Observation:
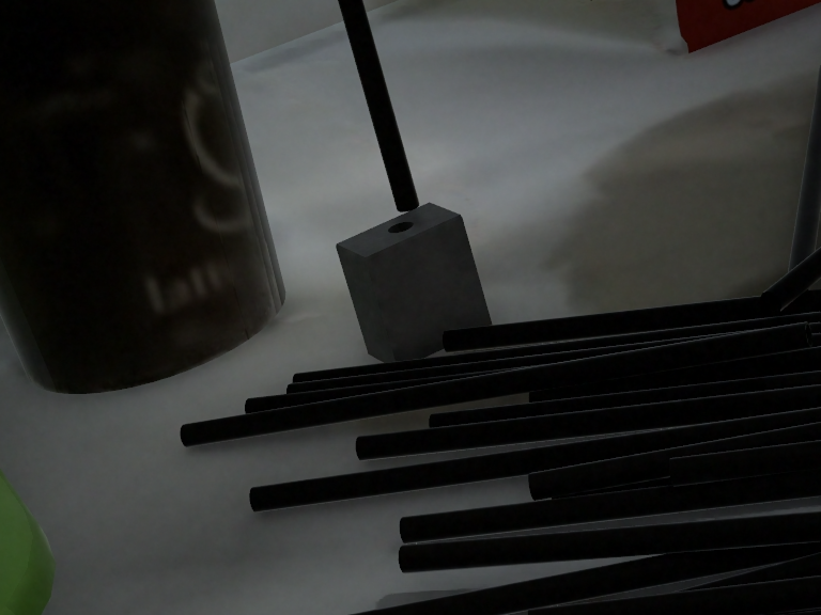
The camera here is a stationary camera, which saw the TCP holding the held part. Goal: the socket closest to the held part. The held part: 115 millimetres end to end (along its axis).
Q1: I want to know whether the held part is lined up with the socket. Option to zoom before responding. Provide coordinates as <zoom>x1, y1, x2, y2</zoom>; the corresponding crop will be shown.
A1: <zoom>320, 50, 550, 280</zoom>
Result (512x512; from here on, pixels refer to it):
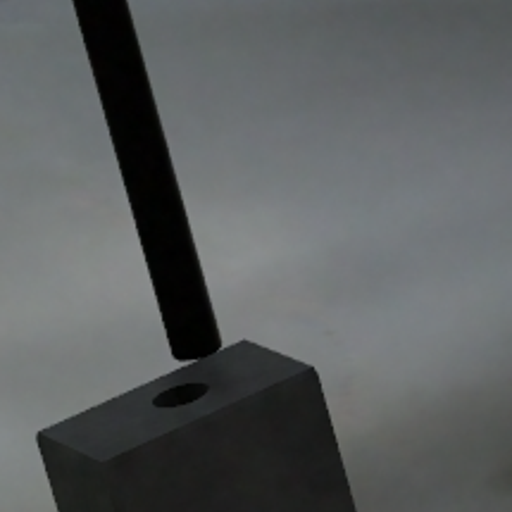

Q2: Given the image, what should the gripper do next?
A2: Shift the held part 0.0024 m left and 0.0010 m away from the camera. Then push it straight in.
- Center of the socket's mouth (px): (180, 395)
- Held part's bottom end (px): (197, 350)
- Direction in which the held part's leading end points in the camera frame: [0.25, 0.89, 0.38]
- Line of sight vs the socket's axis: 70 degrees
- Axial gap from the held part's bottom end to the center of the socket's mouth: 0.0037 m
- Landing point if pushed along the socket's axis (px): (209, 391)
